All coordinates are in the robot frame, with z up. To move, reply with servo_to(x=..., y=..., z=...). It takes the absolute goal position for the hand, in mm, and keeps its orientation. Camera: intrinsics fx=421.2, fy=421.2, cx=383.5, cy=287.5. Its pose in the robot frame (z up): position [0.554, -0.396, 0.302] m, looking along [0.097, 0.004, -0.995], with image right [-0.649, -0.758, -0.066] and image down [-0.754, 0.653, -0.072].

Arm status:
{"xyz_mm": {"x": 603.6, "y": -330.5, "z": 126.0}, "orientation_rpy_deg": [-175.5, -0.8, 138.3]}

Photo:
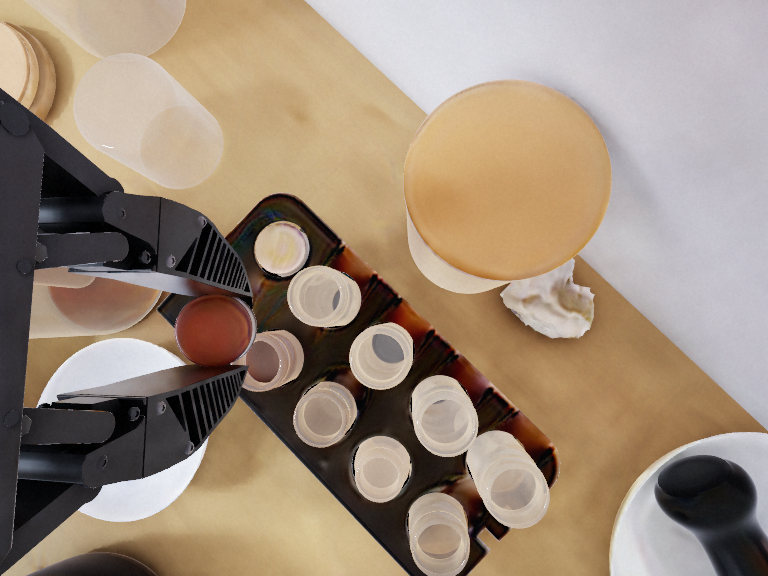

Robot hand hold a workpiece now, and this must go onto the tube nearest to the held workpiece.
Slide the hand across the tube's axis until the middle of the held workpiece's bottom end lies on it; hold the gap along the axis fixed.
servo_to(x=584.1, y=-328.0, z=126.0)
